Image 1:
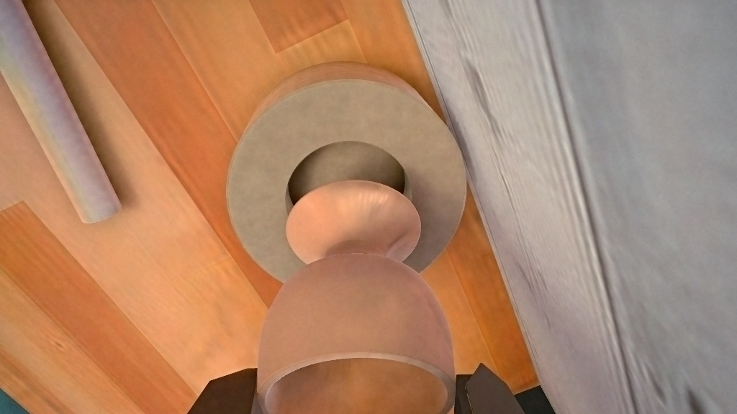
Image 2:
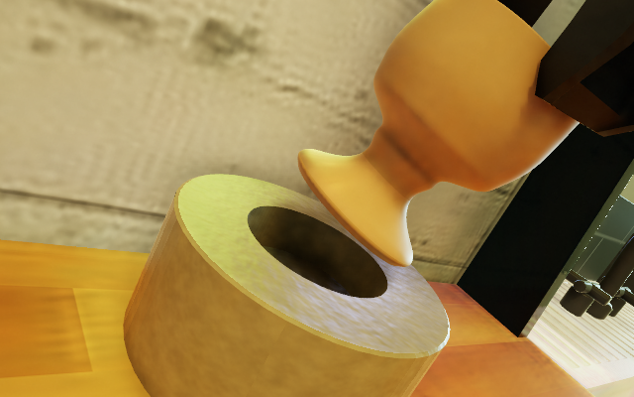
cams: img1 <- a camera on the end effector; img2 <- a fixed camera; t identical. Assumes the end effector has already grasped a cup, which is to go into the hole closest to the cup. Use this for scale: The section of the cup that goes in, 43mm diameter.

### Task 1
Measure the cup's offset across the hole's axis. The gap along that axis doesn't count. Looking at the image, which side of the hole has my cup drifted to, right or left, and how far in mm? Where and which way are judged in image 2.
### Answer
Right, 2.7 mm
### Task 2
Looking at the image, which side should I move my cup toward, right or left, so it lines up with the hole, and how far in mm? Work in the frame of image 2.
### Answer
Left, 2.7 mm
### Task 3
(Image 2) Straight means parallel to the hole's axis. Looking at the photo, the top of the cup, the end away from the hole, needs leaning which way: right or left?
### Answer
left
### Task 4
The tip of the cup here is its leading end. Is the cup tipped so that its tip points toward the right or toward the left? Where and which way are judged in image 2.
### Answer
Its tip points toward the left.
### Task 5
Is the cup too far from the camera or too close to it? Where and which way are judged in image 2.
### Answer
Too far from the camera, by 1.9 mm.
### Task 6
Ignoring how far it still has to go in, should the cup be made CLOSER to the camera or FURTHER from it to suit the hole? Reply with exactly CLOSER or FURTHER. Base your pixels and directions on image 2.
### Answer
CLOSER
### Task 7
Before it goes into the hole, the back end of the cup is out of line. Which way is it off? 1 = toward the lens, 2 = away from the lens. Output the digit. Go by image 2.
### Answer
2
